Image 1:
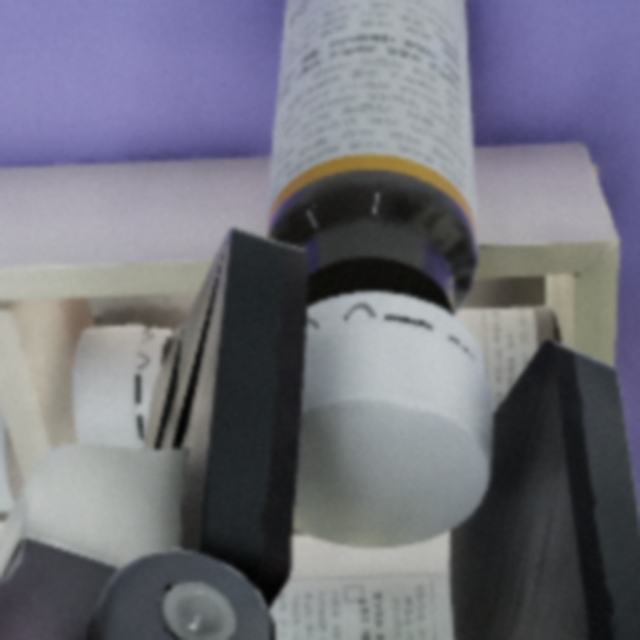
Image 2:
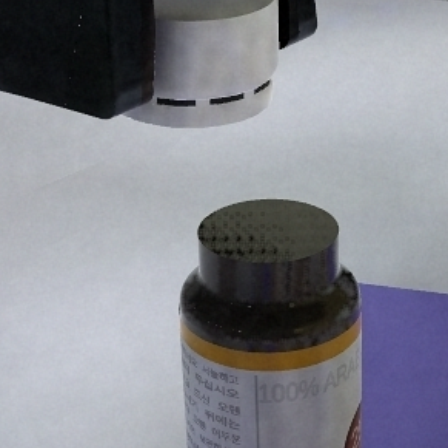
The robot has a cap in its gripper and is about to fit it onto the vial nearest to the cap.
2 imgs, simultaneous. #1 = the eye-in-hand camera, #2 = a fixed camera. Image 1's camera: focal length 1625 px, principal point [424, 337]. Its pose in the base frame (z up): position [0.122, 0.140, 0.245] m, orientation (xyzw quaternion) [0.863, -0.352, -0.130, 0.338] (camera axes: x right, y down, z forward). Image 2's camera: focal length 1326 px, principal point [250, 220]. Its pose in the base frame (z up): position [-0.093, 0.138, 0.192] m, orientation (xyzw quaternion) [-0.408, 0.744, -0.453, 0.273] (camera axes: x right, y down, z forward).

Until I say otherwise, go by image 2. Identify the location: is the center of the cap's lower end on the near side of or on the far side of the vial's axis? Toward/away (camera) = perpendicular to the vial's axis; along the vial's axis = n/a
Far side

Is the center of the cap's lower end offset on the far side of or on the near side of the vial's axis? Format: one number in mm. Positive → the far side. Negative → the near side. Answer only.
3.5

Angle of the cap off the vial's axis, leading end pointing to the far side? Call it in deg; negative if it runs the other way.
1

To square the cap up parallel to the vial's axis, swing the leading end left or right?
Right

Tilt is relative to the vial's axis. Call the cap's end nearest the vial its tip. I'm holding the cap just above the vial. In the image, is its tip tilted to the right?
No

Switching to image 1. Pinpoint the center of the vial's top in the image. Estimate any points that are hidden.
[369, 323]

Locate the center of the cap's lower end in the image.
[375, 369]

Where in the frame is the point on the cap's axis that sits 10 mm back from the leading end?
[373, 449]

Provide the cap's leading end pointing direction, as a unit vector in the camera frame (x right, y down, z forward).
[0.00, -0.72, 0.70]

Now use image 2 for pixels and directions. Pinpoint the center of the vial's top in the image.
[268, 229]

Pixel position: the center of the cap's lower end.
[189, 95]

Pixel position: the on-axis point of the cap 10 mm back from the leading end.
[189, 18]

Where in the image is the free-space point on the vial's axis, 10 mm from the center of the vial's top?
[265, 157]

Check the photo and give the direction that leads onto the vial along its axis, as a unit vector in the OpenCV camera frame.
[0.04, 0.90, 0.44]

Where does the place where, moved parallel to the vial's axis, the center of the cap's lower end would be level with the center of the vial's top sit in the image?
[197, 220]

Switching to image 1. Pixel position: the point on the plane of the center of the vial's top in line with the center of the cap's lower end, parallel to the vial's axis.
[377, 252]

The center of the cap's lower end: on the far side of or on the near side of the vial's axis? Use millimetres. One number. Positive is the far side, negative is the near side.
-9.7

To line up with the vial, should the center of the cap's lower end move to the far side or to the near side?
Far side

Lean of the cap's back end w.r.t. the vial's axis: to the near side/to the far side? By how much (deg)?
Far side, 3°
